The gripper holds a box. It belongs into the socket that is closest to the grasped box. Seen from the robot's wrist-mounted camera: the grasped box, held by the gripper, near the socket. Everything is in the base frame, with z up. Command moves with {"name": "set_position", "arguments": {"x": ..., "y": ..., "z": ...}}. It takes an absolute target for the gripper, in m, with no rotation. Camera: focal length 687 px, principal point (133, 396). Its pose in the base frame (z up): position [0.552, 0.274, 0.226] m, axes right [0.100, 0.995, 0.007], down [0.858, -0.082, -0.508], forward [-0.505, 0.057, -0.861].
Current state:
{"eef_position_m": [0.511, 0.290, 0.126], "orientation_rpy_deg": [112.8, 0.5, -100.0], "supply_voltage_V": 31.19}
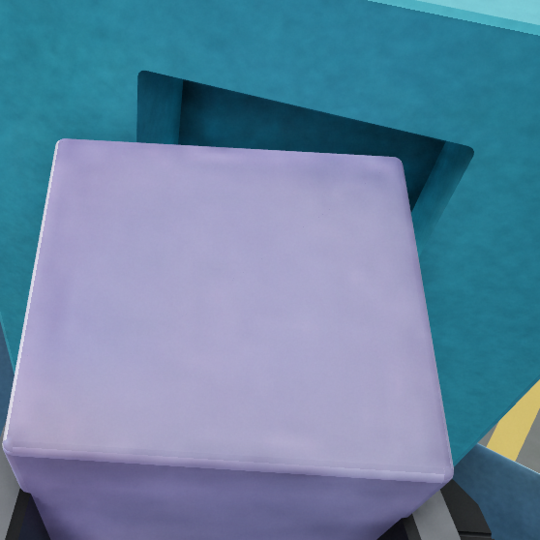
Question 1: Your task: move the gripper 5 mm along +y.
{"name": "set_position", "arguments": {"x": 0.511, "y": 0.295, "z": 0.126}}

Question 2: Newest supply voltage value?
31.19 V

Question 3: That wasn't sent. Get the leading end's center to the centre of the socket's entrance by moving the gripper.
{"name": "set_position", "arguments": {"x": 0.507, "y": 0.301, "z": 0.126}}
